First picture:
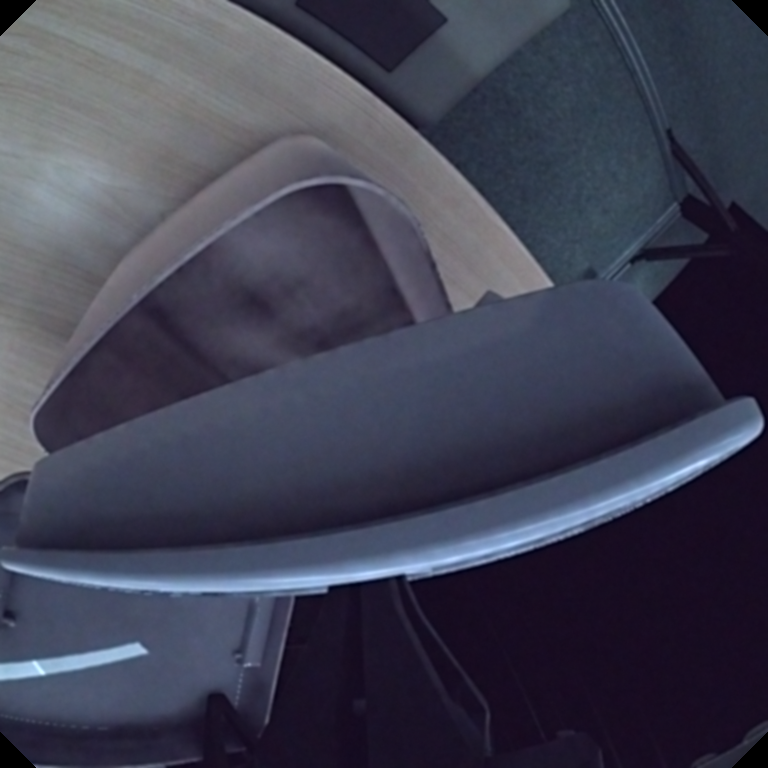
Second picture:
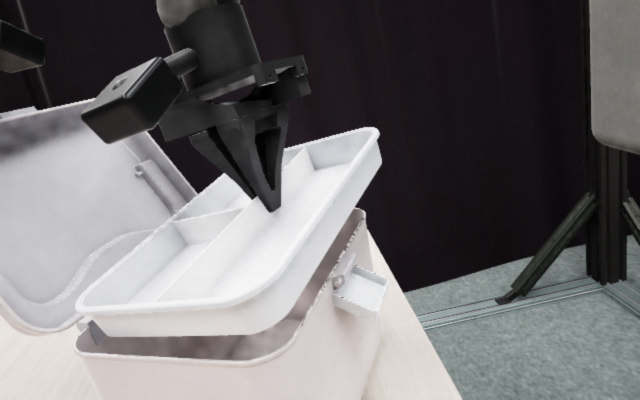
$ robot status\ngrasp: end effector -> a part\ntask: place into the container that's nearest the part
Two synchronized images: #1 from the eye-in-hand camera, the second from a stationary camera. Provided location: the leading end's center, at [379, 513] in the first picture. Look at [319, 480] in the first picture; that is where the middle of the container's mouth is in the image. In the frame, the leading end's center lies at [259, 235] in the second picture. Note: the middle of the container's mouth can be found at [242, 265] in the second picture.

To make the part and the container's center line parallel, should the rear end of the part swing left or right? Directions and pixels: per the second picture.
Right
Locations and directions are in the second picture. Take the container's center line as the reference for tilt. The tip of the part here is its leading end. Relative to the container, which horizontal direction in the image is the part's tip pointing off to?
Right
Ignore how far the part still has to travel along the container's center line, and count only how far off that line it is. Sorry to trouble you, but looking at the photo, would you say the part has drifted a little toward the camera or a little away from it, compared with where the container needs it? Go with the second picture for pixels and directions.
toward
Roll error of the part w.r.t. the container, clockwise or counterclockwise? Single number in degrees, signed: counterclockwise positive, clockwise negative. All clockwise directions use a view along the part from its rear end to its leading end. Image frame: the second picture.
-6
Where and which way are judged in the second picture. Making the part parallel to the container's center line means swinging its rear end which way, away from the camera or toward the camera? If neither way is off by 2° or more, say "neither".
neither
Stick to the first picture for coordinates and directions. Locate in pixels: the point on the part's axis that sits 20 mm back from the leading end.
[388, 562]
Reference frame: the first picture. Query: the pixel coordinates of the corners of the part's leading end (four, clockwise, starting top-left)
[15, 464], [672, 250], [528, 506], [320, 554]
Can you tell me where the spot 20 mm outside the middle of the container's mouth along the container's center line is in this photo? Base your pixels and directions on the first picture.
[327, 522]
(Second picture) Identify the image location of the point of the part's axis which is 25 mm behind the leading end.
[245, 207]
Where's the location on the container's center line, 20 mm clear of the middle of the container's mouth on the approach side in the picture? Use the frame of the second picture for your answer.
[235, 242]
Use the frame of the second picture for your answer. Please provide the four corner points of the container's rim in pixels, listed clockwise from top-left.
[58, 351], [225, 217], [369, 206], [277, 363]
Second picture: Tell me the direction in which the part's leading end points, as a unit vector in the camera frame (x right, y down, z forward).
[0.38, 0.85, 0.36]
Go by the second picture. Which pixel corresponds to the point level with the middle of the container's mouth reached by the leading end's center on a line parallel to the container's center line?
[267, 265]
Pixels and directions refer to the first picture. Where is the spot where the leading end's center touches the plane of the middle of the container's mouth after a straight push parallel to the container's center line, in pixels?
[364, 461]
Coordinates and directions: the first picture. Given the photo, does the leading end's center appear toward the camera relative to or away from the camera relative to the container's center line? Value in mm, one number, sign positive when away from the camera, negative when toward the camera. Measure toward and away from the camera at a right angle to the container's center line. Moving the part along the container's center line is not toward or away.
-7.9
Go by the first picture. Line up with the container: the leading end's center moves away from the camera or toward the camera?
Away
